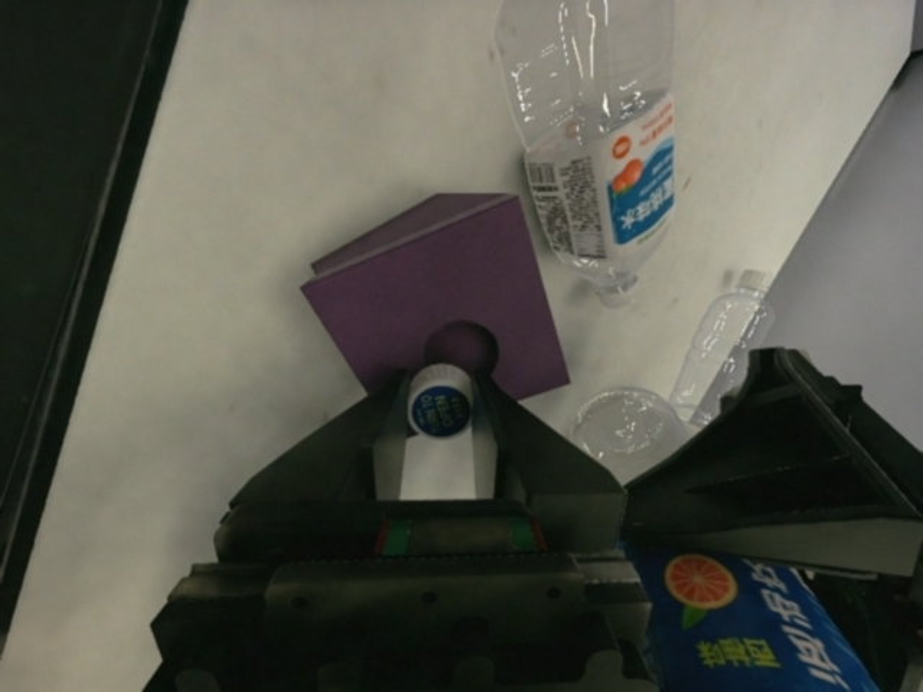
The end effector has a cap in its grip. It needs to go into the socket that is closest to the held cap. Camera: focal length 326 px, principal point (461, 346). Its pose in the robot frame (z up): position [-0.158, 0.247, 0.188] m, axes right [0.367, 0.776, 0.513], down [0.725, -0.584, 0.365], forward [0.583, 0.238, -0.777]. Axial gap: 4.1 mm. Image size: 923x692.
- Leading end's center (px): (441, 393)
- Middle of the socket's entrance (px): (461, 355)
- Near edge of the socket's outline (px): (460, 320)
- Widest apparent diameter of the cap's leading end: 65 px
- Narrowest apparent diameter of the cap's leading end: 58 px
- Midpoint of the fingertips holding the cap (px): (441, 396)
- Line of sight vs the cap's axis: 29°
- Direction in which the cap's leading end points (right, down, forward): [-0.05, -0.35, 0.93]
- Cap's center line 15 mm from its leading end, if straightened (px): (441, 414)
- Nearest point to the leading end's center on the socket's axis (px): (461, 360)
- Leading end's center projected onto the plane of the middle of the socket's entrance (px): (441, 388)
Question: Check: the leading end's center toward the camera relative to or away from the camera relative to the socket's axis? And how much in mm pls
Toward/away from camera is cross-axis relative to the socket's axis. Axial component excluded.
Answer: Away, 17 mm
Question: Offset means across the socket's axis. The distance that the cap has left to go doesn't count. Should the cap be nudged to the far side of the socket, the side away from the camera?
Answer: No
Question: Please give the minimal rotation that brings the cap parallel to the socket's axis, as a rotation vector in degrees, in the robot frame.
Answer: [2, 5, 3]
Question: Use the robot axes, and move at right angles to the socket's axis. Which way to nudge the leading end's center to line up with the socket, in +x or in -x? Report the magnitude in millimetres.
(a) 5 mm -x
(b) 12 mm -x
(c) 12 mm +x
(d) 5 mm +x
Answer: b
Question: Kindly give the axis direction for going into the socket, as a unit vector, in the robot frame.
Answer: [0.18, 0.44, -0.88]
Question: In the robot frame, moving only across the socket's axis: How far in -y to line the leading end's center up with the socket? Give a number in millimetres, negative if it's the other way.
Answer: -14
